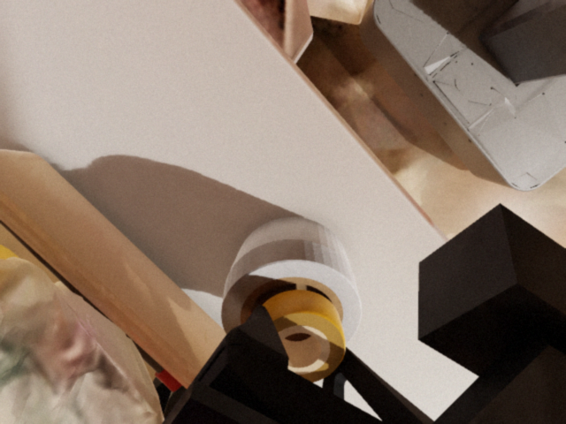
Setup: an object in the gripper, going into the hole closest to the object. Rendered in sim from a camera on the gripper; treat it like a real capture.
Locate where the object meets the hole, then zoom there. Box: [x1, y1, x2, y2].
[220, 220, 400, 400]
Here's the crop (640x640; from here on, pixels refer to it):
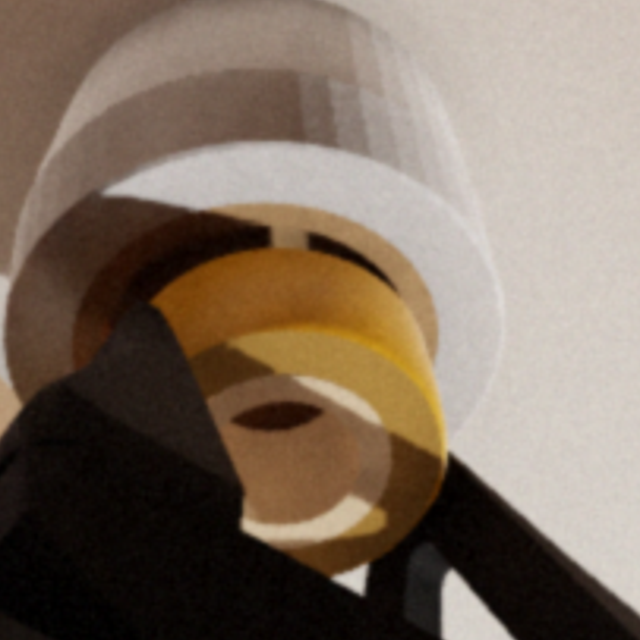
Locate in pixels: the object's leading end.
(273, 374)
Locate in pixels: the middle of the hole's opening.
(255, 347)
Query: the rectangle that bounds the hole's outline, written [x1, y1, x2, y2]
[99, 225, 409, 458]
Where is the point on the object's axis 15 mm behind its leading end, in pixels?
(280, 446)
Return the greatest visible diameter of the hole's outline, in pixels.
310 px
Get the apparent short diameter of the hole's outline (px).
230 px
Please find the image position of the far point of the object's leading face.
(282, 495)
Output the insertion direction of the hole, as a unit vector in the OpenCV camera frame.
[-0.03, -0.49, 0.87]
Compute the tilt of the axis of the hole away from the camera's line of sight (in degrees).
43 degrees
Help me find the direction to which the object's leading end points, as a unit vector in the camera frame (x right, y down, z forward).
[-0.04, -0.39, 0.92]
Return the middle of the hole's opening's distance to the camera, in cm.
22.6 cm
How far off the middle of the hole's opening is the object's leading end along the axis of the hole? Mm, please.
5.5 mm
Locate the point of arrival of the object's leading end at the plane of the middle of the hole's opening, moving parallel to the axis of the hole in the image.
(270, 346)
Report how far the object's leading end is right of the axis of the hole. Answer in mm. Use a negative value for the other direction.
2.2
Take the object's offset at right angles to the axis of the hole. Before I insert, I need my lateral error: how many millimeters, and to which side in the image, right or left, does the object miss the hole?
2.2 mm, right
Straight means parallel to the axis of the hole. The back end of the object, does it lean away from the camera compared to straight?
No
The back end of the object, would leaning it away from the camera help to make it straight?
Yes
